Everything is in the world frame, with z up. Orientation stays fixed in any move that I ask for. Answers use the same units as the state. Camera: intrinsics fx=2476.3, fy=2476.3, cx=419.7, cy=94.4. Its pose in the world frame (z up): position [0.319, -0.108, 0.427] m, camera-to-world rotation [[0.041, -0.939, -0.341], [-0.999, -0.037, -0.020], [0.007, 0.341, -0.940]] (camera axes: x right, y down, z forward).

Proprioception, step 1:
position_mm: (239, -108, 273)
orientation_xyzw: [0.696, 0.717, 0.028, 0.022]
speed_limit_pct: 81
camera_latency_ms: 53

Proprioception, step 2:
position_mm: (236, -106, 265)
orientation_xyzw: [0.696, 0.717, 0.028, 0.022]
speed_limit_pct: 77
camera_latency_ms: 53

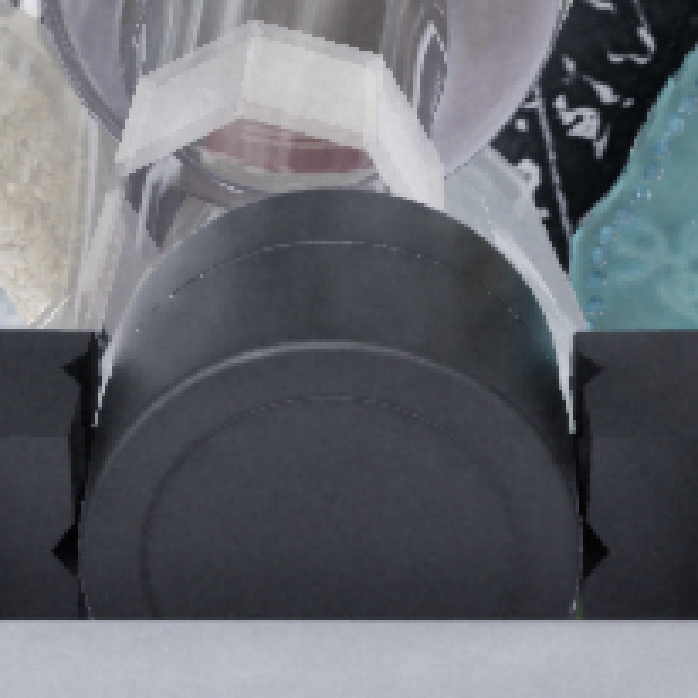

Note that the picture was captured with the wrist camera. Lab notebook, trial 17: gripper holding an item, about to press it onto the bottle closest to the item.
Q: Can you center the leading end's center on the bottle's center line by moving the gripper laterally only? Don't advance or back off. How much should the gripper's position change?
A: (3, 6, 0)
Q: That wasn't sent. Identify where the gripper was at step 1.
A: (239, -108, 273)
